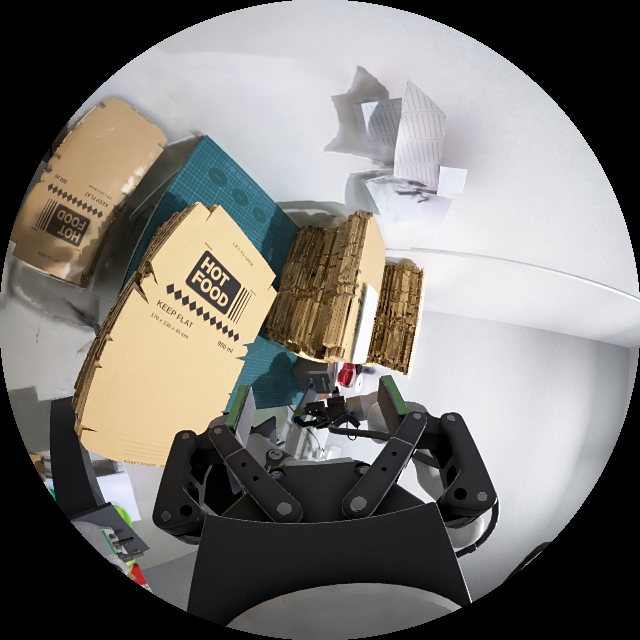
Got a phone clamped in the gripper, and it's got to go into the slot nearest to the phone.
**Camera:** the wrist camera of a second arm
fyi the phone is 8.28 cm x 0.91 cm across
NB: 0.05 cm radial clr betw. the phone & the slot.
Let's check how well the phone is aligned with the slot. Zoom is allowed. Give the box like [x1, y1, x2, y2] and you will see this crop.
[260, 350, 360, 450]
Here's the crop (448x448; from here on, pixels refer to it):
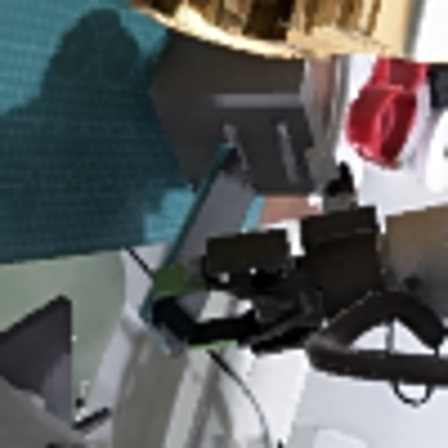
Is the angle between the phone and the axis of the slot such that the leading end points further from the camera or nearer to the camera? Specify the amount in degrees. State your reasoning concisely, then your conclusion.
If it were straight, the phone would be seen about 57° from end-on
It's seen about 63° from end-on
Its back end leans 63 - 57 = 6° further from the camera, so its leading end points nearer to the camera
Final answer: 6° nearer
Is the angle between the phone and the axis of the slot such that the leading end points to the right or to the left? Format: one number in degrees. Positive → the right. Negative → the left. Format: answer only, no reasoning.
13
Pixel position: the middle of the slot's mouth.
(239, 154)
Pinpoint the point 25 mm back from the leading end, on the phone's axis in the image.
(229, 190)
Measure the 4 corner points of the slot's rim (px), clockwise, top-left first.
(222, 124), (234, 124), (255, 182), (244, 182)
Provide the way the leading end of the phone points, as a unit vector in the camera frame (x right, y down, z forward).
[0.36, -0.63, 0.69]
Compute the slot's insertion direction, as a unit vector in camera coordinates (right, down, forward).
[0.13, -0.62, 0.78]
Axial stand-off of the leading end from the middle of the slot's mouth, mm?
Can't tell exactly from this far: probably 0 to 29 mm. A closer look would help.
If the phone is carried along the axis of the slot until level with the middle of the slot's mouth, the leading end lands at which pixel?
(242, 156)
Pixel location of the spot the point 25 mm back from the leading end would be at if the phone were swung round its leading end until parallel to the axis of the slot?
(236, 191)
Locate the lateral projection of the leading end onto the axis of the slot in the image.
(237, 164)
